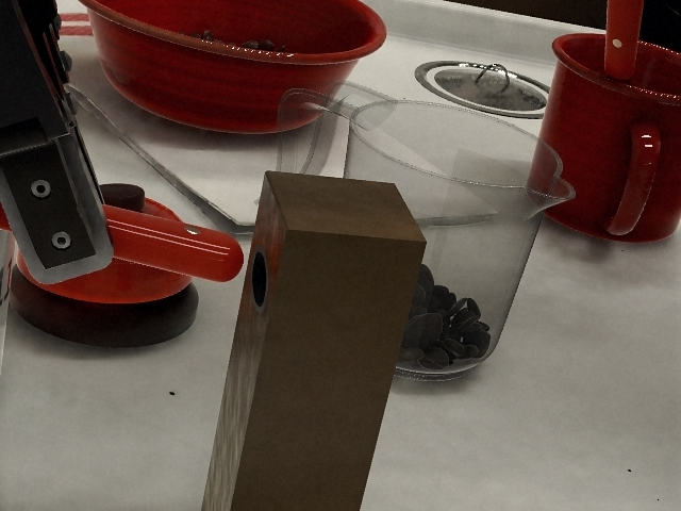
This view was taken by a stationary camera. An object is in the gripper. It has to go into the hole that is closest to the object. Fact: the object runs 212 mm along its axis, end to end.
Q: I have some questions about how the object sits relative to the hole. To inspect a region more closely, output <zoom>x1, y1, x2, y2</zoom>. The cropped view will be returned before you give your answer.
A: <zoom>80, 160, 320, 400</zoom>
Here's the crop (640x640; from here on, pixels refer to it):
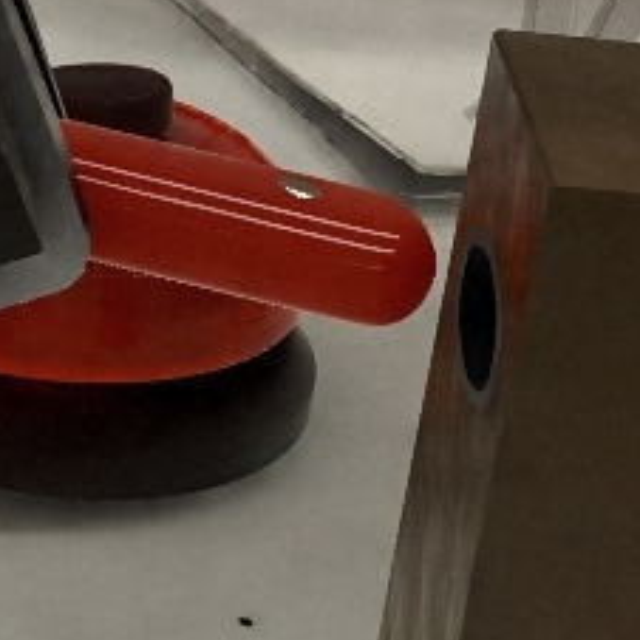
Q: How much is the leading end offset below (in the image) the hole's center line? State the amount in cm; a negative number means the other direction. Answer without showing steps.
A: -0.4
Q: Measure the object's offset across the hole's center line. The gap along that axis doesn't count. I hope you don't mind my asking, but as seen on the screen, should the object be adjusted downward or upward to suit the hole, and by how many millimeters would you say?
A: Downward, 4 mm
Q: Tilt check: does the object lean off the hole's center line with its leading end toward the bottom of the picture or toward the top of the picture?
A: Down
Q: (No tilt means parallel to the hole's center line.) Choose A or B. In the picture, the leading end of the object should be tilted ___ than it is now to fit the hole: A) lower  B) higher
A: B
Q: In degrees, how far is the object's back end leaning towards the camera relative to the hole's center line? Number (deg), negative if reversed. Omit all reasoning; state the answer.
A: 5
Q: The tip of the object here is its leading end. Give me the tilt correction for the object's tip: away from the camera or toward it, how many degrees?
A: Toward the camera, 5°
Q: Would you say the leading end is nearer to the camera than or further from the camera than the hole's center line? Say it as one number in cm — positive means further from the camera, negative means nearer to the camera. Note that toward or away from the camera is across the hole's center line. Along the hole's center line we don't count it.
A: 0.1
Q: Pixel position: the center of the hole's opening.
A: [477, 317]
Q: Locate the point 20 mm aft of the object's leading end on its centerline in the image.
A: [240, 227]
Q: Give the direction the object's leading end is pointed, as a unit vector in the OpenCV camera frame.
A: [0.91, 0.22, 0.34]
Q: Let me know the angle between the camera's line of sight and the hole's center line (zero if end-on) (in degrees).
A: 78
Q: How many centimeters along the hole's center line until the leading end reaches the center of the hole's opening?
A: 0.5 cm
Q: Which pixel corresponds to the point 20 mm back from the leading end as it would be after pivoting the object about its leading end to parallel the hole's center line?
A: [232, 256]
